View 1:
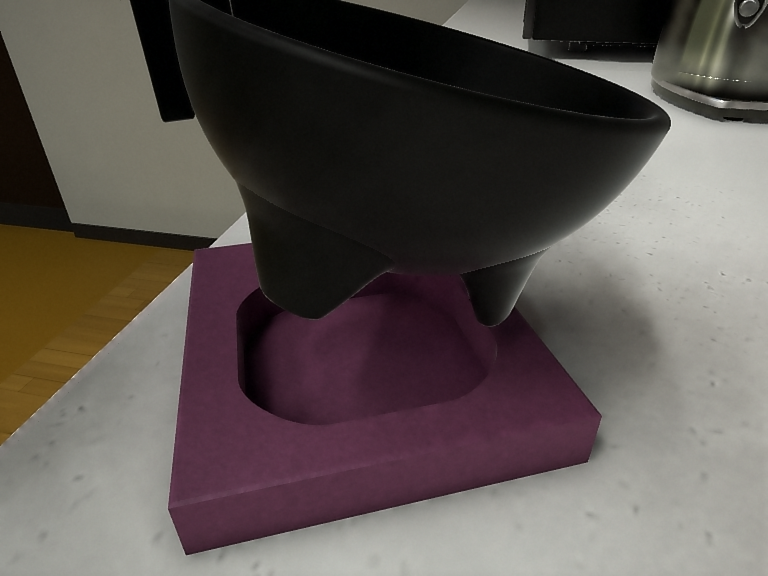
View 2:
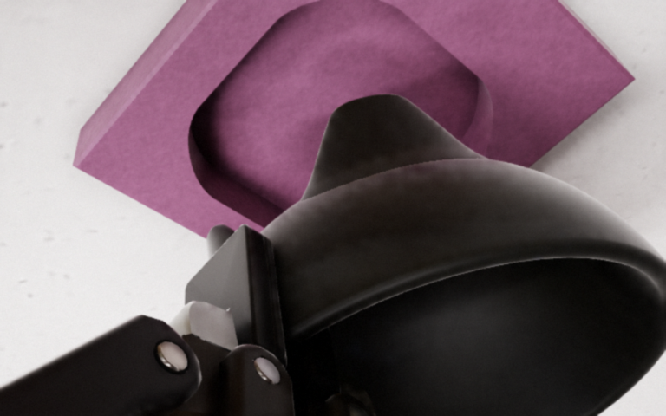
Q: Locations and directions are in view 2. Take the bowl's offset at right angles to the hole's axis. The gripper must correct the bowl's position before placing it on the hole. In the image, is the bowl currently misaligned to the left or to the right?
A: To the right
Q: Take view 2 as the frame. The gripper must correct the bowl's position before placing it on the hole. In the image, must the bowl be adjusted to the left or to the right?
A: To the left
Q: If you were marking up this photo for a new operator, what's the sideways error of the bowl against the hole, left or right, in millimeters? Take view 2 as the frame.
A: Right, 0.8 mm
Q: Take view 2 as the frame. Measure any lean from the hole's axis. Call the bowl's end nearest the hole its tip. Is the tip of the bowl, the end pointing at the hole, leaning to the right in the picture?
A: No
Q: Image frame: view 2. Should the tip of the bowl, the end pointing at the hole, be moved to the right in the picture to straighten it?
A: Yes
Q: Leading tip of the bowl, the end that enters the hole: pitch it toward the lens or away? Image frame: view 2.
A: Away
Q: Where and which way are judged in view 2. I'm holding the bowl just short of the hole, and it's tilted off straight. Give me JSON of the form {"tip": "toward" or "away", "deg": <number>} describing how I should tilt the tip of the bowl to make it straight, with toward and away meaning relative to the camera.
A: {"tip": "away", "deg": 12}
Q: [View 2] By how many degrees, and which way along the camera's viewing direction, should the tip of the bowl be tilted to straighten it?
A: 12° away from the camera
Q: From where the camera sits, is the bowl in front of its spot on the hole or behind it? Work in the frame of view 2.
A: behind
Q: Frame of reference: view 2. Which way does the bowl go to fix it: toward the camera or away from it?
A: Toward the camera, 5.4 mm.
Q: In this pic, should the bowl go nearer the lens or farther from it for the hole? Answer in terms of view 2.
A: Nearer
